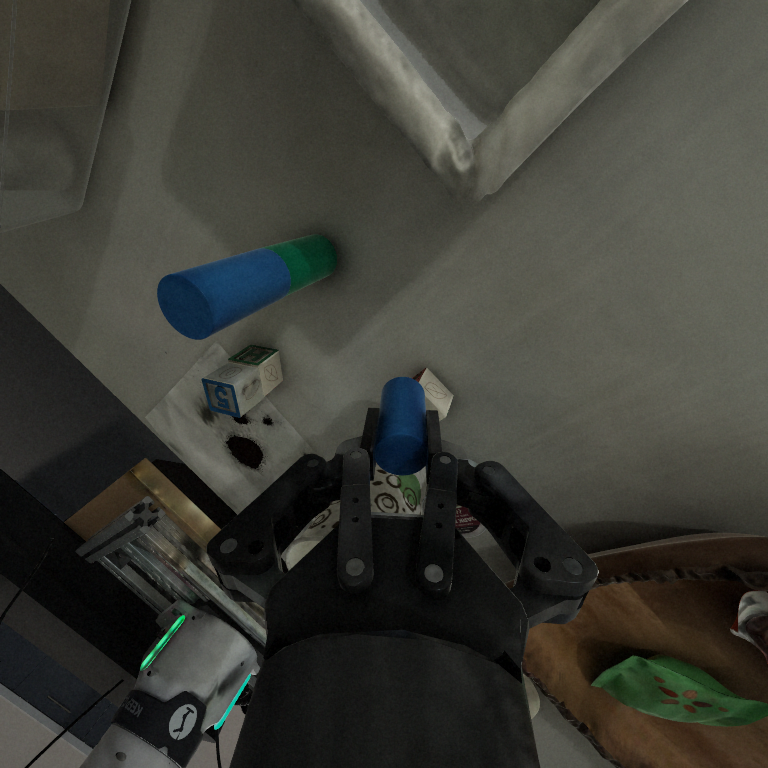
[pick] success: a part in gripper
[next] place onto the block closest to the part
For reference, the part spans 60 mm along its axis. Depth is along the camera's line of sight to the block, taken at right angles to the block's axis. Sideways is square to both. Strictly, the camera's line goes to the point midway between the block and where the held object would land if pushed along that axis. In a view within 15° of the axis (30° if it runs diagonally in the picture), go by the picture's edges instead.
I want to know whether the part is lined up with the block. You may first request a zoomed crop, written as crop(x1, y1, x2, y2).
crop(310, 330, 500, 520)
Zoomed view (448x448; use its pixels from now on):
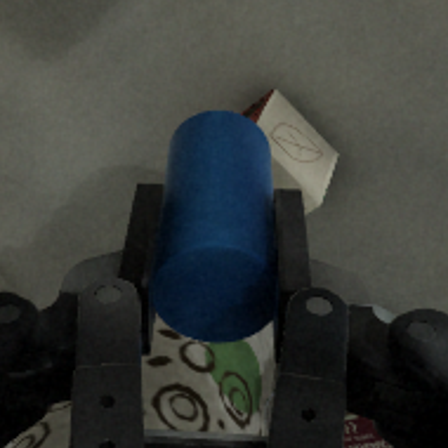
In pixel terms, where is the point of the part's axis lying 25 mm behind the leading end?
(217, 205)
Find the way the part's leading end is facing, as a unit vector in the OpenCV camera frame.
[0.06, -0.51, 0.86]
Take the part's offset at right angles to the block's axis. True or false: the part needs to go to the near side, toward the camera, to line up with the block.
False
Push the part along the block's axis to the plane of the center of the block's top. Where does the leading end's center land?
(226, 141)
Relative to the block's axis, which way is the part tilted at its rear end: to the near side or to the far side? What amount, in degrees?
near side, 6.1 degrees
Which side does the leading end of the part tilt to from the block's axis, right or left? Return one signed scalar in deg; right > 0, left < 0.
-14.8
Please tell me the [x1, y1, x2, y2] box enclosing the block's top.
[183, 132, 321, 250]
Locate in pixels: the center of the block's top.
(250, 193)
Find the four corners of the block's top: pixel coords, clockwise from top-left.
(183, 182), (250, 132), (321, 205), (250, 250)
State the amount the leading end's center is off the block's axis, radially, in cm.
1.9 cm
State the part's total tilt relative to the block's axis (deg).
16.0 degrees
